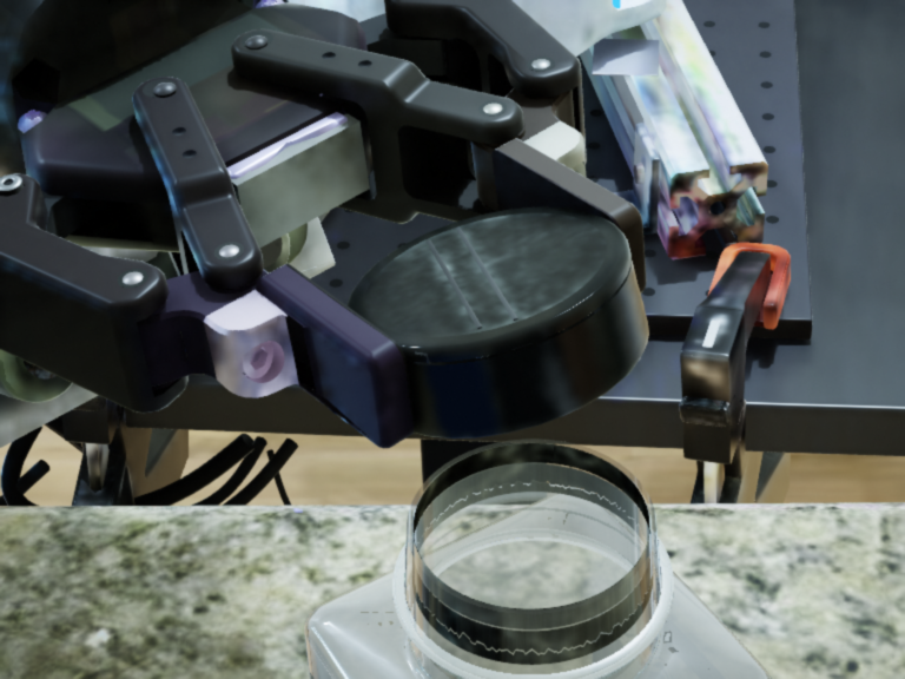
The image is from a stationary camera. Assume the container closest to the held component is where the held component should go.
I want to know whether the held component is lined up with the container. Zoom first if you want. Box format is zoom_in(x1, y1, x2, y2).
zoom_in(270, 159, 790, 679)
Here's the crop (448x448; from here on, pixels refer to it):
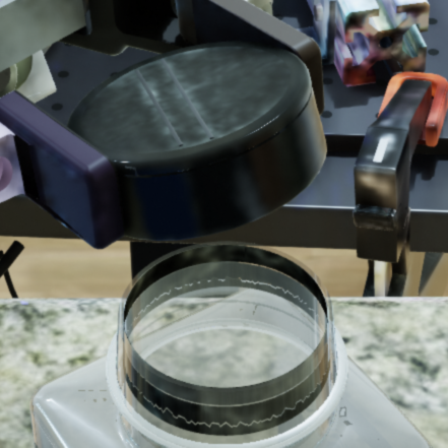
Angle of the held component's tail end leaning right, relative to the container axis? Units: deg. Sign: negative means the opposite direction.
-12
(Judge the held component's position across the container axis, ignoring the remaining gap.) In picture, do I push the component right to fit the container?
Yes
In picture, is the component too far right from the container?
No
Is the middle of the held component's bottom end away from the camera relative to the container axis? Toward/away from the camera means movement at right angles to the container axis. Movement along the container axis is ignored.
yes
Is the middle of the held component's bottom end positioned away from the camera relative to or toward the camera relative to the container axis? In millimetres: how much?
away, 15.5 mm
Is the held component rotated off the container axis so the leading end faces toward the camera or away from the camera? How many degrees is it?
toward, 11 degrees
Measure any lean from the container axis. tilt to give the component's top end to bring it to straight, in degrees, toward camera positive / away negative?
+11°
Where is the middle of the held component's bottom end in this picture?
(206, 174)
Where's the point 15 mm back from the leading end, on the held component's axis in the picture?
(190, 115)
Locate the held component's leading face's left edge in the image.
(87, 199)
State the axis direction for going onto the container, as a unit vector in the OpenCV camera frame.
[0.04, 0.77, 0.64]
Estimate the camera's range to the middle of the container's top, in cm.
44.6 cm
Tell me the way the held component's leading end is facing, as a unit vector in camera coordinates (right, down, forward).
[0.25, 0.86, 0.46]
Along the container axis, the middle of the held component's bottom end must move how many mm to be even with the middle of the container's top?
28.0 mm
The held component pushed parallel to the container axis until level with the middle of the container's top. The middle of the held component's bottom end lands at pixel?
(209, 266)
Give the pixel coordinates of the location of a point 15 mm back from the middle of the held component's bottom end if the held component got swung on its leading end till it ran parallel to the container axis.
(204, 121)
